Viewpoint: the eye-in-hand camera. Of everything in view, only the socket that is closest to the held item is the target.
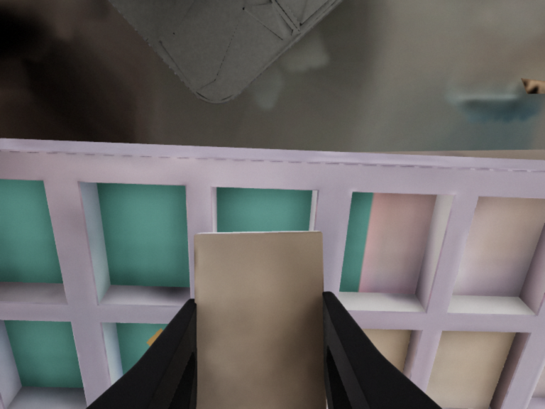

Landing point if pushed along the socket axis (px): [261, 250]
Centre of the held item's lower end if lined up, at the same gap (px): [261, 318]
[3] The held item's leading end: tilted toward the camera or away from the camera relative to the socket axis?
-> Away
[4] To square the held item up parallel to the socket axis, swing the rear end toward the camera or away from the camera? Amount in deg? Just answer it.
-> 25.1° away
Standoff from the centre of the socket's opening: 40.9 mm
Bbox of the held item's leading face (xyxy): [199, 230, 322, 401]
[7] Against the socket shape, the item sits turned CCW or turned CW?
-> CCW
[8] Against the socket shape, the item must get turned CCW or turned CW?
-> CW
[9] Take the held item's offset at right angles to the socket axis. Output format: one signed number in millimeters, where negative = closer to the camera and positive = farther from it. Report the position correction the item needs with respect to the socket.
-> 1.2
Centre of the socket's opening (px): [262, 252]
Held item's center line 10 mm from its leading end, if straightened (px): [259, 337]
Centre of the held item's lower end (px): [260, 315]
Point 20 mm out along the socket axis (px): [261, 280]
